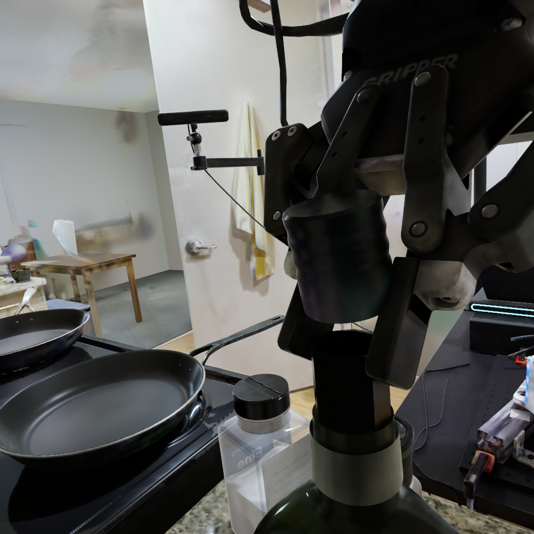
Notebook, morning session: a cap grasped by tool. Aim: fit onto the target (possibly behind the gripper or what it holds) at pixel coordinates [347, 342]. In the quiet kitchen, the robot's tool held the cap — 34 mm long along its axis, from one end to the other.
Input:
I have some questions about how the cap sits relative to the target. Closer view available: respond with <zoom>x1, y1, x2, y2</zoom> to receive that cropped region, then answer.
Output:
<zoom>230, 140, 480, 390</zoom>
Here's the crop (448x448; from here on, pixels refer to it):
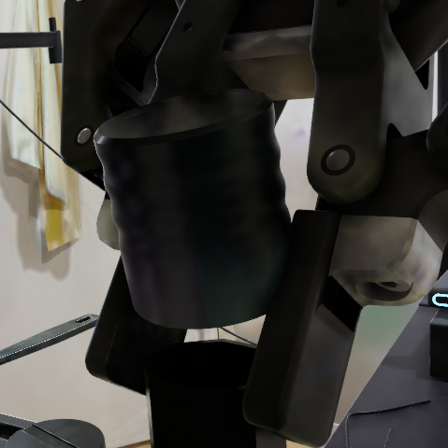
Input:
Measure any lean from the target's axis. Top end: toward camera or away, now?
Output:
toward
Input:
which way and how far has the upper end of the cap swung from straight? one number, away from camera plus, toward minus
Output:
-9°
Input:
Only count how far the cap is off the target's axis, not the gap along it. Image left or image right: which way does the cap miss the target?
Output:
Image right
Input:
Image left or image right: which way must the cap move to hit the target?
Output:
Image left
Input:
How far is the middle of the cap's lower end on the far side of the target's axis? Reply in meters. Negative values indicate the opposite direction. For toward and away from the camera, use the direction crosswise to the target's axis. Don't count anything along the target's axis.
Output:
0.0044
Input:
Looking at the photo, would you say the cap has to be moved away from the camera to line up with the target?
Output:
No
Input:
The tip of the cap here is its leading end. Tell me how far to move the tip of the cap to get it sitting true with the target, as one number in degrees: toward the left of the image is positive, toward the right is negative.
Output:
6°
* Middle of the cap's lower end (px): [213, 287]
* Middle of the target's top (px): [210, 363]
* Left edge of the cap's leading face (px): [132, 299]
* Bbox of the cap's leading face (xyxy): [132, 252, 299, 329]
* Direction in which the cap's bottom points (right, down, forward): [0.24, 0.92, 0.32]
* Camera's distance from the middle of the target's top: 13.7 cm
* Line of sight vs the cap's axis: 64°
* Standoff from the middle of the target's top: 0.0134 m
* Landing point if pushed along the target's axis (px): [218, 354]
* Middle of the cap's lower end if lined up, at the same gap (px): [205, 294]
